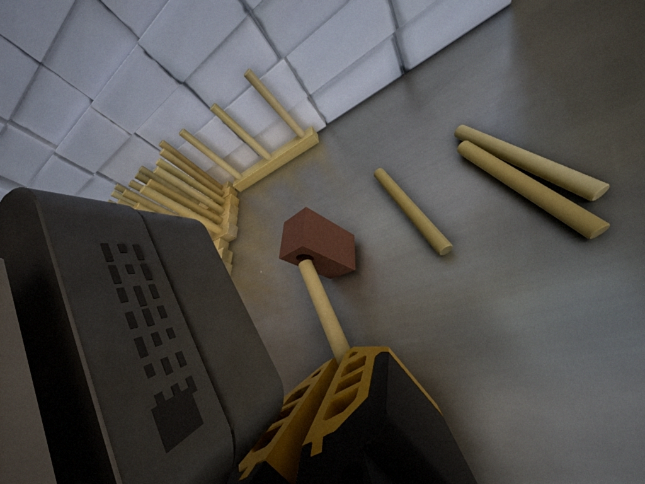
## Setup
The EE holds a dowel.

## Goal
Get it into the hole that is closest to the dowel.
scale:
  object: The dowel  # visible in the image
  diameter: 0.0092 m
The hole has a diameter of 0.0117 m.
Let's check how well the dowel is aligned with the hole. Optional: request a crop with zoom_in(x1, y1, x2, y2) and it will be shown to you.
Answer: zoom_in(260, 220, 360, 320)
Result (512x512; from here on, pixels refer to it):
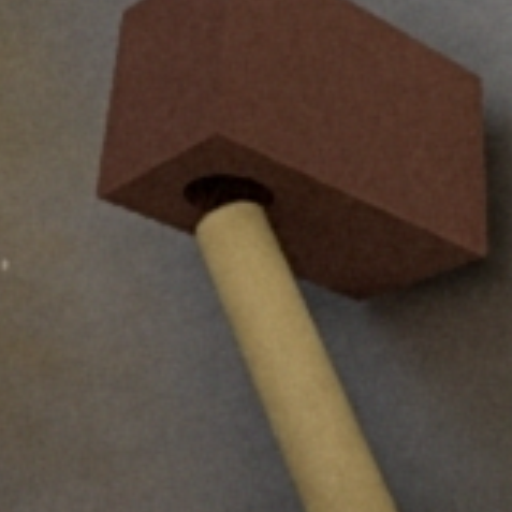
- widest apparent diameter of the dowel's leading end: 73 px
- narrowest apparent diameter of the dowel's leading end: 34 px
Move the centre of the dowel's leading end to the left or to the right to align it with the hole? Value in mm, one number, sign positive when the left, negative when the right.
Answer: 0.2
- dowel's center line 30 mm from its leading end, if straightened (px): (207, 461)
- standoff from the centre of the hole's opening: 3.6 mm
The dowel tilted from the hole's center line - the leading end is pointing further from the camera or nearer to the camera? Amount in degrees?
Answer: further, 6°
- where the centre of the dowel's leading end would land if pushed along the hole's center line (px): (230, 195)
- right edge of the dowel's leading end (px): (262, 210)
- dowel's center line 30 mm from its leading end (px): (319, 436)
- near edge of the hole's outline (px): (230, 174)
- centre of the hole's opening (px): (228, 196)
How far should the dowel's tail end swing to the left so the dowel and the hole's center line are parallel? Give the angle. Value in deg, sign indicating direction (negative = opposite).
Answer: 24
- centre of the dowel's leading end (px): (228, 220)
